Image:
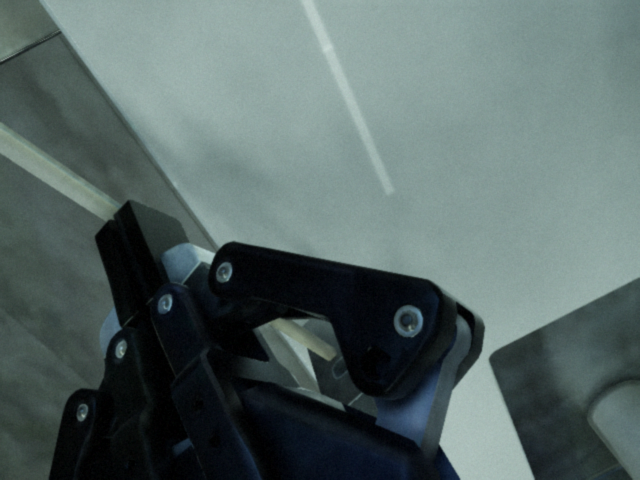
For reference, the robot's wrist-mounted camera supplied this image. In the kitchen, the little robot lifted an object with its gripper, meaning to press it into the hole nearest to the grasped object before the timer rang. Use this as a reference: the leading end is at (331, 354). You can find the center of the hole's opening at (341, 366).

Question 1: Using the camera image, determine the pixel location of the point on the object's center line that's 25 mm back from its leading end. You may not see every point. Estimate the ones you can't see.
(289, 326)

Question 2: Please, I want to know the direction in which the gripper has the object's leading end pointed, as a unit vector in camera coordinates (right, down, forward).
[0.66, 0.54, 0.52]

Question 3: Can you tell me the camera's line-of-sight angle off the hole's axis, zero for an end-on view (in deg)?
50

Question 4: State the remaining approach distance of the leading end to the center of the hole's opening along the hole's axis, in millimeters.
3.7 mm

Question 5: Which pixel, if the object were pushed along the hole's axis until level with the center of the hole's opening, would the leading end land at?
(337, 358)

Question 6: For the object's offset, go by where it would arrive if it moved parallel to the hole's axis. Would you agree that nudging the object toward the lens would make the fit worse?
No

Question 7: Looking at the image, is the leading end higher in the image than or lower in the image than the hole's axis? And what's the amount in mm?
2.3 mm higher

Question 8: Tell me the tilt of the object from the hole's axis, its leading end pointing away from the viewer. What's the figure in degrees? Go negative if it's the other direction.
1

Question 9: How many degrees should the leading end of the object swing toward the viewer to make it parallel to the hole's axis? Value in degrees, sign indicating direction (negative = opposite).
1

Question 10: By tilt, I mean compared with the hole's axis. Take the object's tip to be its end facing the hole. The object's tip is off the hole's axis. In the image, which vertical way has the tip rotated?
Down

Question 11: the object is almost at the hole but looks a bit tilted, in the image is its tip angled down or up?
its tip is angled down.
